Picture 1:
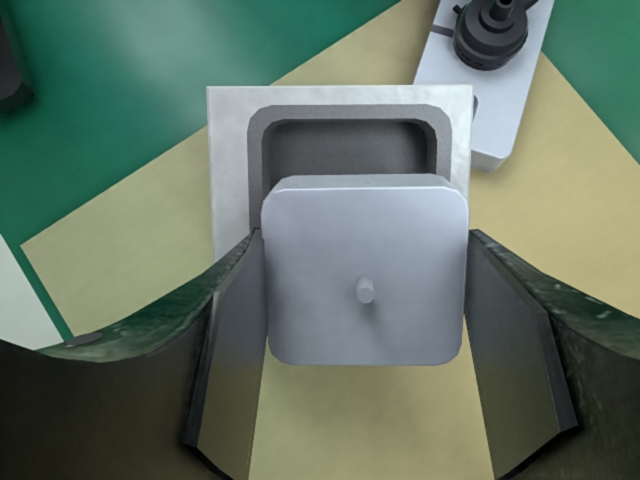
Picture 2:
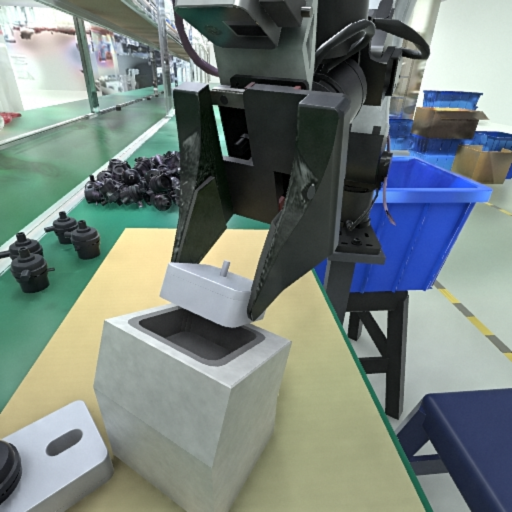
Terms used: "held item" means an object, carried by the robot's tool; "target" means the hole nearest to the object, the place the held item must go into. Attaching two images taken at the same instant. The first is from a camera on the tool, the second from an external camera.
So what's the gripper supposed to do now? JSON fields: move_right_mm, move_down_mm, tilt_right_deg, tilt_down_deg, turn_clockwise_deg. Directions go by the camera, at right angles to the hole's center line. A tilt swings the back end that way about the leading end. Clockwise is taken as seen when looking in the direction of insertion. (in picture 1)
{"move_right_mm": -4.1, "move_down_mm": -16.3, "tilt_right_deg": 1, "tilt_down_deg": -6, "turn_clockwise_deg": 1}
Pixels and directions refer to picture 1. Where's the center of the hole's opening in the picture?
(348,202)
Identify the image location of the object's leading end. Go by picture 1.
(361,257)
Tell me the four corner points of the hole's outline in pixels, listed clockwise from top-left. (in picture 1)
(260,119), (438,118), (432,281), (264,280)
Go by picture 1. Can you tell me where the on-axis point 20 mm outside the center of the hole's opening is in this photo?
(349,209)
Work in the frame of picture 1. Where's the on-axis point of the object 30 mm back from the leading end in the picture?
(365,294)
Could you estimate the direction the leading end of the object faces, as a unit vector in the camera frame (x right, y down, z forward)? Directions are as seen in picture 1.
[0.05, -0.28, 0.96]
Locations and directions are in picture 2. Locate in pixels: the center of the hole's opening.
(200,329)
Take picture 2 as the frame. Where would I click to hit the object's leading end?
(213,307)
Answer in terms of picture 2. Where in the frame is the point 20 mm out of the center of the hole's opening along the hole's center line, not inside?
(207,297)
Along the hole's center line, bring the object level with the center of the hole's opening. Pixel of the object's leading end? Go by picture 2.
(210,320)
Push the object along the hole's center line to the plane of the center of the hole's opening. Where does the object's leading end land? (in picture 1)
(360,251)
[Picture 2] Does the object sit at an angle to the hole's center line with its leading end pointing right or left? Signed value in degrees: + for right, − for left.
-4
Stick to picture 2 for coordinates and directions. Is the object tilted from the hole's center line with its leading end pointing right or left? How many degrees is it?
left, 4 deg
